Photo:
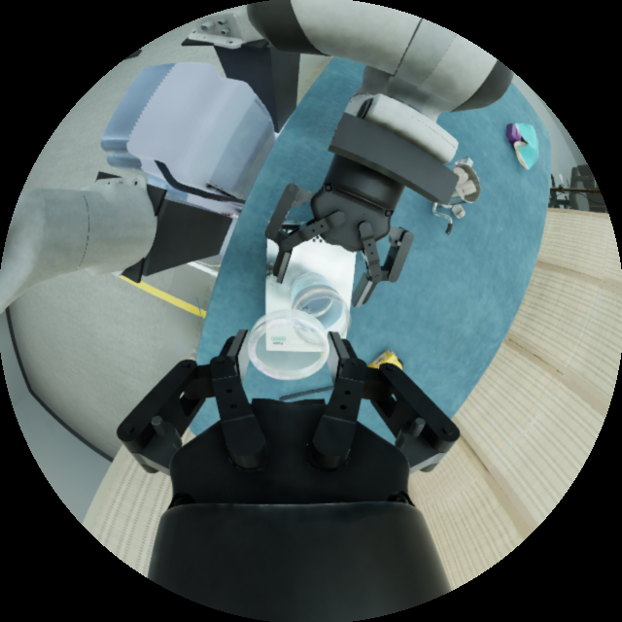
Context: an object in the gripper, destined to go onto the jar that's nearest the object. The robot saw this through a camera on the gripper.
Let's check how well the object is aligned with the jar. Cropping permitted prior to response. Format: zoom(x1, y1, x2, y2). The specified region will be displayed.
zoom(200, 240, 390, 430)
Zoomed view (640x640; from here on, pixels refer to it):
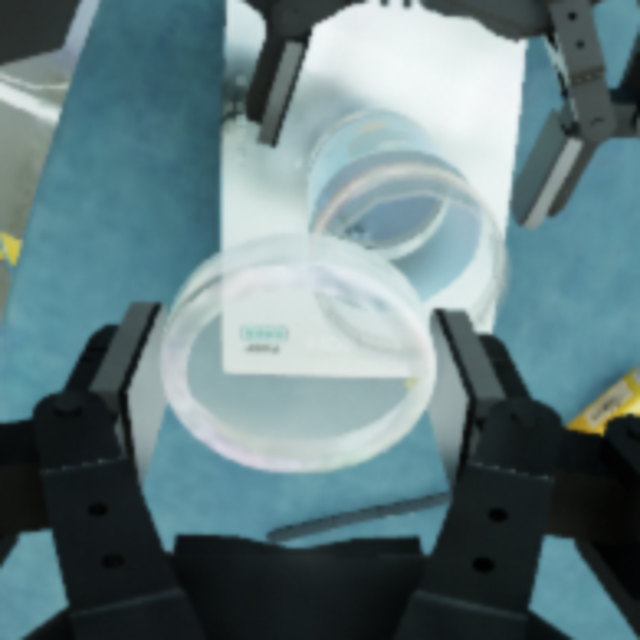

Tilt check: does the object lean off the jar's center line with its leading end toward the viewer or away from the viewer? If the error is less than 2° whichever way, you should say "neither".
Toward

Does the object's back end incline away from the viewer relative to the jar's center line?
Yes
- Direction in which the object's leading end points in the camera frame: [-0.07, -0.49, 0.87]
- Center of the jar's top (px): (414, 283)
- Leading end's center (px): (297, 348)

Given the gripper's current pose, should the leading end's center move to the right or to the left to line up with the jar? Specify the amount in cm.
Right, 2.95 cm

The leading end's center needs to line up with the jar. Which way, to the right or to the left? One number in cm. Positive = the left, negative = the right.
-2.95

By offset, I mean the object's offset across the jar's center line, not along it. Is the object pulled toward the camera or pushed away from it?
pulled
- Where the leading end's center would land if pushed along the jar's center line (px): (298, 280)
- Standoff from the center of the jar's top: 3.79 cm
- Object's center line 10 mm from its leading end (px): (297, 379)
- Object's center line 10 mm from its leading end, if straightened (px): (297, 371)
